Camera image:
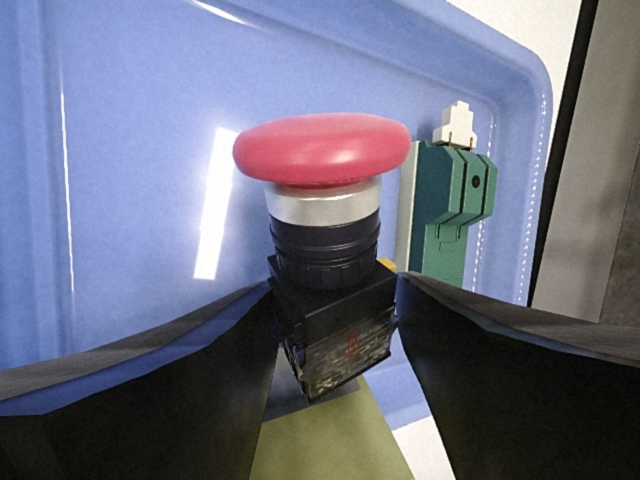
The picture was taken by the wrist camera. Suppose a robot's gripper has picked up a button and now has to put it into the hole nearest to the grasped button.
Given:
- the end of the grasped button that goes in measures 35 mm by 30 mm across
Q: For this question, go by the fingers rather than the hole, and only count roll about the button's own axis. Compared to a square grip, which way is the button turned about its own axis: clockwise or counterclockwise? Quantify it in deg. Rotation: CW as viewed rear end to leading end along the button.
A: counterclockwise, 29 deg
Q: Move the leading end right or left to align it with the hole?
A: left
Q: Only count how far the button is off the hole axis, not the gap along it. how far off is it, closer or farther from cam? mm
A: closer, 4.0 mm
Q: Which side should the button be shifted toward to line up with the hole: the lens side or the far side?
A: the far side
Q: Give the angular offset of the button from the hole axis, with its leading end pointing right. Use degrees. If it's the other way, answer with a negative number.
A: 16
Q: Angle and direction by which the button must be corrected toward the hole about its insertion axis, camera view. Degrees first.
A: 7° clockwise
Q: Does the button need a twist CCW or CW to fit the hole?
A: It needs a 7° twist CW.
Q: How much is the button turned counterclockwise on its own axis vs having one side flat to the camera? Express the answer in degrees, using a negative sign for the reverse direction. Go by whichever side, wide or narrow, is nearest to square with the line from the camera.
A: 28
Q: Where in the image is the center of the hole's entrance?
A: [298, 359]
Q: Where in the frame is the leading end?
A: [331, 345]
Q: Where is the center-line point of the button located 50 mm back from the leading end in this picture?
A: [325, 233]
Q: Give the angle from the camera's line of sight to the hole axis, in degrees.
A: 33 deg
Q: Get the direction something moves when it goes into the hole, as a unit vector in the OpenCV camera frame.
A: [-0.22, 0.83, 0.51]
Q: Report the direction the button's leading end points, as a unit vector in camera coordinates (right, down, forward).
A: [0.06, 0.86, 0.51]
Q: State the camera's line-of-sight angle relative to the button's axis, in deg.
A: 36 deg
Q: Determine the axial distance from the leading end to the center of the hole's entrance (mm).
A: 22.4 mm
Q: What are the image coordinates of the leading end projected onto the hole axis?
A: [308, 327]
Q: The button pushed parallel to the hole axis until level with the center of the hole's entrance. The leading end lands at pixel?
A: [319, 376]
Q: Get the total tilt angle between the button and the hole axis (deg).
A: 16 deg
